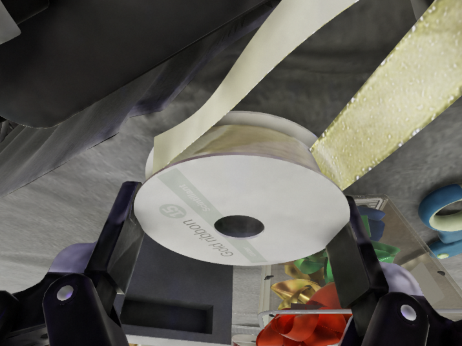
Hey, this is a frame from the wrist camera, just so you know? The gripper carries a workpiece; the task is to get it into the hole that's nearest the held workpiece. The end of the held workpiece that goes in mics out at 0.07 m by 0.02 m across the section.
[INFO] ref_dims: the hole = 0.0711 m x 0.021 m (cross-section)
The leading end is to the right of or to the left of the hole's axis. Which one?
Right

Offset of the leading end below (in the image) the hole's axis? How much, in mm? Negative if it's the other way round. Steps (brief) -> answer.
Leading end at [208, 244], hole at [169, 313]
Gap along the axis ≈ 89.8 mm
Pushed straight in, it lands at [175, 290]
Its miss has a component of 23.3 px toward the top of the picture
Scale that way ≈ 1.36 px/mm
Offset = 23.3 / 1.36 = 17.1 mm
Answer: -17.1

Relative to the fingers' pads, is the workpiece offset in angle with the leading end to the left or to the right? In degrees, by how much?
Left, 19 degrees

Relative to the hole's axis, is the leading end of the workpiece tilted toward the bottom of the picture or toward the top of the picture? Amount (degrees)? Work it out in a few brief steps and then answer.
Leading end at [208, 244]
50 mm back along its center line: [247, 196]
If it were straight, that would be at [245, 192]
The difference has a component of 3.0 px toward the bottom of the picture
At about 1.96 px/mm, that's 3.0 / 1.96 = 1.5 mm
Its rear end leans asin(1.5 / 50) = 2° that way, so its leading end points toward the top of the picture
Answer: Up, 2 degrees
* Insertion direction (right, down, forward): [-0.36, 0.60, 0.72]
